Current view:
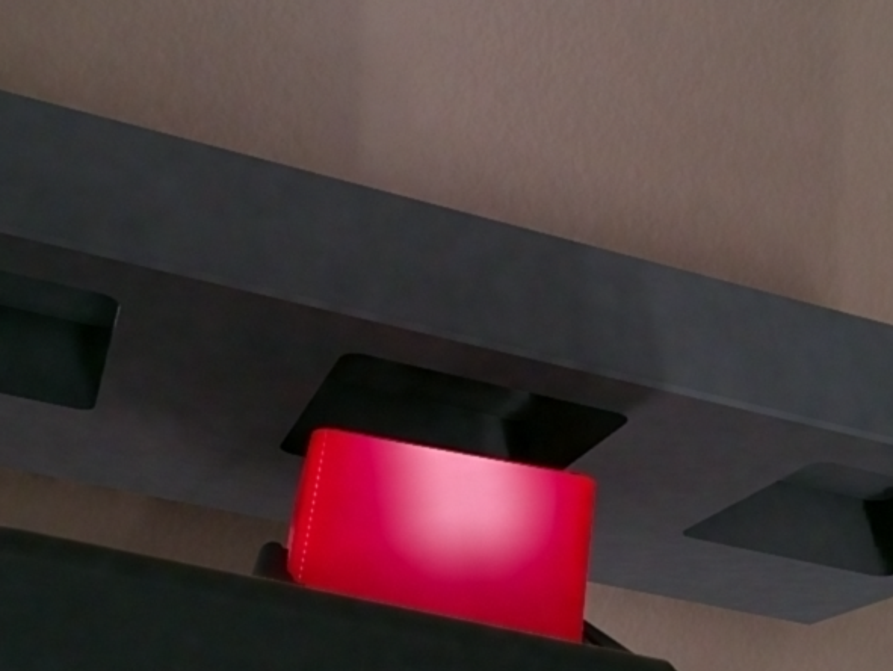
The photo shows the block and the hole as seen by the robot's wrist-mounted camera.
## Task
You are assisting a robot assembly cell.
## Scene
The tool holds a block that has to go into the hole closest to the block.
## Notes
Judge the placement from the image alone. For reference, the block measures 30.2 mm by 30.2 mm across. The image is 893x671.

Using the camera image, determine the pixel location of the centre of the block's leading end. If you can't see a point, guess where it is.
(434, 489)

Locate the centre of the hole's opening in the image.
(442, 435)

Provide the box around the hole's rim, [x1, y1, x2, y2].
[276, 349, 635, 501]

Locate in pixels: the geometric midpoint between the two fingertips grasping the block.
(393, 594)

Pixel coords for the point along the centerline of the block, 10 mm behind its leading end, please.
(422, 575)

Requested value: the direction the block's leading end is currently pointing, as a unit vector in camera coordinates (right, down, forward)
[0.14, -0.91, 0.39]

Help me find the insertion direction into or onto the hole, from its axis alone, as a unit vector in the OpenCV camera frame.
[0.10, -0.89, 0.44]

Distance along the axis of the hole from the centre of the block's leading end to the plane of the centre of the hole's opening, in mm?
7 mm

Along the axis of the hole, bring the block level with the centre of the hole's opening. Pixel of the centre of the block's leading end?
(439, 434)

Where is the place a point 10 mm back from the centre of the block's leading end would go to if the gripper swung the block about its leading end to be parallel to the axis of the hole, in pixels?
(425, 575)

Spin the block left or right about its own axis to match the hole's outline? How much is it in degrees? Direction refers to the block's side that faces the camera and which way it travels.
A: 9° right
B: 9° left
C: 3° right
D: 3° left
A

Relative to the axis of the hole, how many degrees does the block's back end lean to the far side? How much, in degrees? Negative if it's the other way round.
3

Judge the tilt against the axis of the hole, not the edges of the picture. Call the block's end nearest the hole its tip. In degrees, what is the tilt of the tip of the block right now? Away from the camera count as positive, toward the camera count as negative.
-3°

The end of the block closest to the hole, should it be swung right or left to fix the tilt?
It should be swung left.

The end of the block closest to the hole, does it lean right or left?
It leans right.
